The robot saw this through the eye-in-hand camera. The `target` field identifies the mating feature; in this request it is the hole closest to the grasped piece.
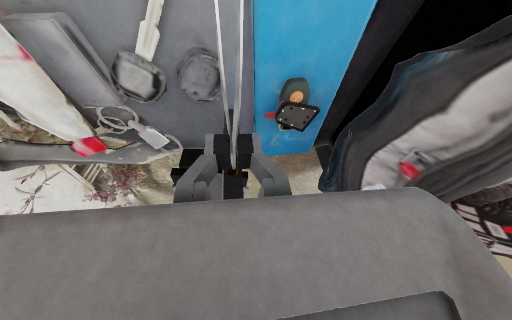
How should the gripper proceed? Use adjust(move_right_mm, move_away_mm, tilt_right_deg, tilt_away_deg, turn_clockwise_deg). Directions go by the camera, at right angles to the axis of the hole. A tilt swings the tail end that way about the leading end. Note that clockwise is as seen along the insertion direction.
adjust(-0.1, 0.2, 5, 5, 13)
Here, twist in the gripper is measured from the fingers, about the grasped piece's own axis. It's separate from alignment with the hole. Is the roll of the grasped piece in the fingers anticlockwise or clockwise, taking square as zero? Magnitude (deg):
Can't tell exactly from this view: probably between 1.0° clockwise and 28.0° anticlockwise. I'd look again from closer, or from another side.
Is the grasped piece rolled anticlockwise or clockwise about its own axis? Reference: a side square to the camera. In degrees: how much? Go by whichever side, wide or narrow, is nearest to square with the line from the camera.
Unclear from this view: somewhere between 1.0° anticlockwise and 30.0° anticlockwise. A closer look or another angle would help.
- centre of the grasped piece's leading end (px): (233, 166)
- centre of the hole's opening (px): (233, 167)
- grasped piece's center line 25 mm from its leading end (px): (232, 148)
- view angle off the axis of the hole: 34.1°
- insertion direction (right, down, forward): [-0.20, 0.59, 0.78]
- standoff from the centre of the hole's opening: 1.7 mm
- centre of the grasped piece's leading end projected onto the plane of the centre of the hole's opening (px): (233, 168)
